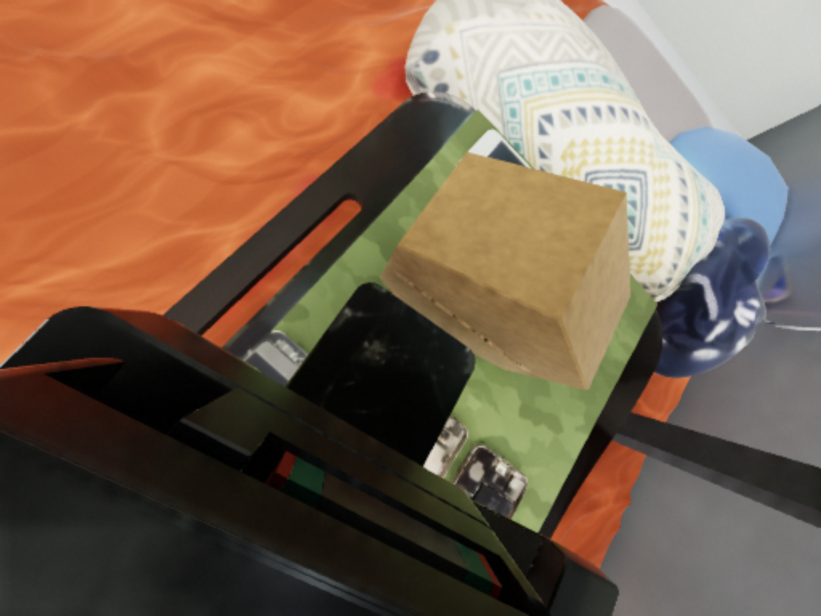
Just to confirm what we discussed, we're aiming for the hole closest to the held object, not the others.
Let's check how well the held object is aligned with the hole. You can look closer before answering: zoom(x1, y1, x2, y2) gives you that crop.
zoom(280, 100, 630, 450)
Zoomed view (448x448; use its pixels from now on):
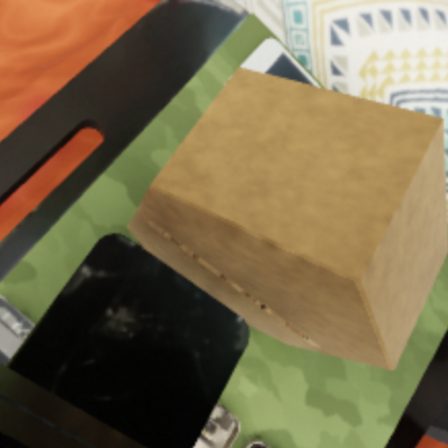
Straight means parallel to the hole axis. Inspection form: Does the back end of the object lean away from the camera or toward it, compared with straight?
The back end leans 2.2° toward the camera.
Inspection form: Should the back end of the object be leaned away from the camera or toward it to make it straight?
The back end should be leaned 2.2° away from the camera.
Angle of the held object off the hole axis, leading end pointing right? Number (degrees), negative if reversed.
-1.7
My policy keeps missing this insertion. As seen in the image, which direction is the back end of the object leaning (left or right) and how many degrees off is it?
Right, 1.7 degrees
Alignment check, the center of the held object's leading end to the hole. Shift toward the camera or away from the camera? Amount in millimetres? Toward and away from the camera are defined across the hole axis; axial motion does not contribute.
Hard to tell from this view: probably between 6.0 mm toward and 7.0 mm away. I'd look again from closer, or from another side.
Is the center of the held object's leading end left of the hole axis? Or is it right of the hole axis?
Left
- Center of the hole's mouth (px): (237, 287)
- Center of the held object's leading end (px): (185, 278)
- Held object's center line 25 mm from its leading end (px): (152, 331)
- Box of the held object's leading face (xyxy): [118, 230, 248, 322]
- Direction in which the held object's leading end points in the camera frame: [0.53, -0.81, 0.25]
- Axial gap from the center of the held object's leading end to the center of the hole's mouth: 8.5 mm
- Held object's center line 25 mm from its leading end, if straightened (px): (151, 330)
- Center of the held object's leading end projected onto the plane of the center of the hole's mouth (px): (197, 261)
